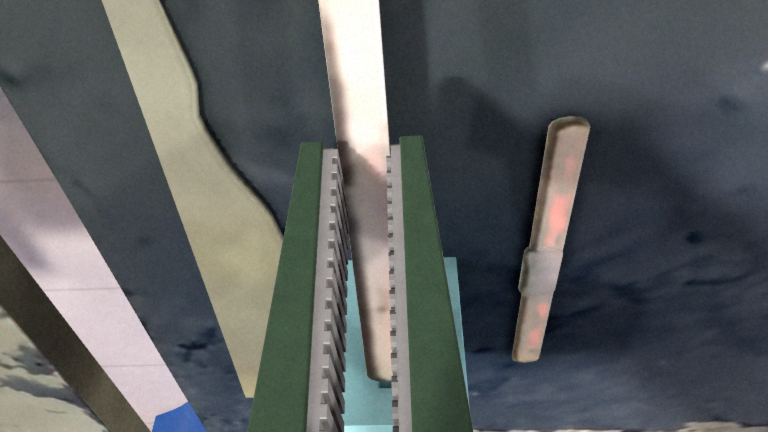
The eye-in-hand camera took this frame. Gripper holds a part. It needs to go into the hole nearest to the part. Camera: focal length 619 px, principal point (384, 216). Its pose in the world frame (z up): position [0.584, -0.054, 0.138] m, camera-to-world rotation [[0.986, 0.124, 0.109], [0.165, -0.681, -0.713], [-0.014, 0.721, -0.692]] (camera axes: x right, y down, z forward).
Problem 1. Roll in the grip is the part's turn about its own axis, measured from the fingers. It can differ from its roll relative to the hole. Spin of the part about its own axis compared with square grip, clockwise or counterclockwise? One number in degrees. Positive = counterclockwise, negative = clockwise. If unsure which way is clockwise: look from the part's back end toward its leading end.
2

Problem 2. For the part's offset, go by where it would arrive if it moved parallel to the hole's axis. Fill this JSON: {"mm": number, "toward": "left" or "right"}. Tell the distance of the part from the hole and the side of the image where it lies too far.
{"mm": 3.2, "toward": "left"}

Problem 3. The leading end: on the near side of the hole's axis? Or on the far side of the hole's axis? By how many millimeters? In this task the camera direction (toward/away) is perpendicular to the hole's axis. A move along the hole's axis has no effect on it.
Far side, 0.6 mm

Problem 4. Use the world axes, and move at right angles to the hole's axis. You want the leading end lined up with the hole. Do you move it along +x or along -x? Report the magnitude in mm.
+x, 3.1 mm

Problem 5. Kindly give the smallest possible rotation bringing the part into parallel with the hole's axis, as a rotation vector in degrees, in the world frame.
[10, 2, -1]

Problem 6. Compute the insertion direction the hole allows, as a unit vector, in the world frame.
[0.23, -0.97, 0.00]

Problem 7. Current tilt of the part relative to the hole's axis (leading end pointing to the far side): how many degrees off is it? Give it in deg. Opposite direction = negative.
-11

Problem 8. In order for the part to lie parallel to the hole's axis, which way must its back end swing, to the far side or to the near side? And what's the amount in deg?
Near side, 11°

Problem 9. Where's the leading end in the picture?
(387, 379)

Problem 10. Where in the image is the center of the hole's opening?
(398, 383)

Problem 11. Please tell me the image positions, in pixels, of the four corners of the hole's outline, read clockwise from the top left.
(377, 379), (420, 378), (420, 387), (376, 388)

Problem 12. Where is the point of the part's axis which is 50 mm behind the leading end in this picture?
(373, 245)

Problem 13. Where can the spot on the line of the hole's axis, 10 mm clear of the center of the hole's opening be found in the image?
(396, 365)

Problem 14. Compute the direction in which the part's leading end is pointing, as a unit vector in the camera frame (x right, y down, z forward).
[0.07, 0.81, 0.58]

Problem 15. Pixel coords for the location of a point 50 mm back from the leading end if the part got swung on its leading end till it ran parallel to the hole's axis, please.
(374, 272)

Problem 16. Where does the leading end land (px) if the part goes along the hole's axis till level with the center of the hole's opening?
(387, 383)

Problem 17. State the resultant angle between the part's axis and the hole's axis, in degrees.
11°
